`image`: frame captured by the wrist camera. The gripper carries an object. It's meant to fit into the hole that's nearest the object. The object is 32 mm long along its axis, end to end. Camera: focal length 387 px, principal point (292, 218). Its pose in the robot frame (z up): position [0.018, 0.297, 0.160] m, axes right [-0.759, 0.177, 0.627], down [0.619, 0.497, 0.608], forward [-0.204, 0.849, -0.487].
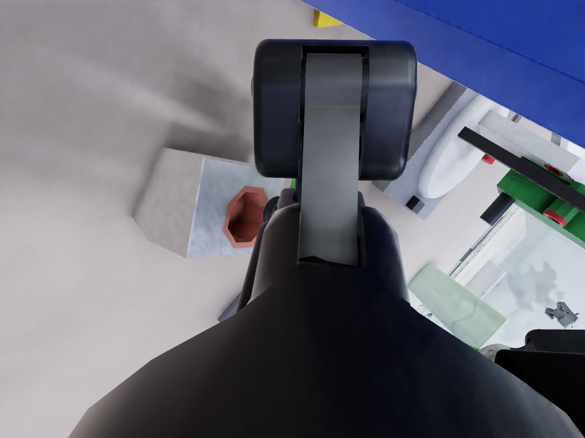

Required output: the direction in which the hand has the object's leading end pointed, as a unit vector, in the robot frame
[0.28, 0.30, -0.91]
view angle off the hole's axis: 48.0 deg
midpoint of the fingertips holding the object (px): (317, 220)

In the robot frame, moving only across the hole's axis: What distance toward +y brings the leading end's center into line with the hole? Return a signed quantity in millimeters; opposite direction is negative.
-0.5

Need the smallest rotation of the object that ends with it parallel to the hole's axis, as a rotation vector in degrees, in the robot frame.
[-3, -2, -2]
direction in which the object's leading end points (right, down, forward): [-0.73, -0.23, 0.64]

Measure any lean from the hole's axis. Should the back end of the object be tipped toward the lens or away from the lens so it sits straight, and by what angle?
Away from the lens, 4.1°

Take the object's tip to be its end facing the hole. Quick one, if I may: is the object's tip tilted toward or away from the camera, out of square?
Away
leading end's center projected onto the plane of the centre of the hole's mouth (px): (256, 207)

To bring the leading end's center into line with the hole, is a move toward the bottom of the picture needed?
yes

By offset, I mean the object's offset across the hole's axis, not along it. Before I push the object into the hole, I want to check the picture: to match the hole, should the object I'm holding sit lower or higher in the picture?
lower
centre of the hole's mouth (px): (248, 217)
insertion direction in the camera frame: [-0.78, -0.24, 0.58]
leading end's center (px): (272, 212)

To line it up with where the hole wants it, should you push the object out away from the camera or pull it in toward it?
Pull in
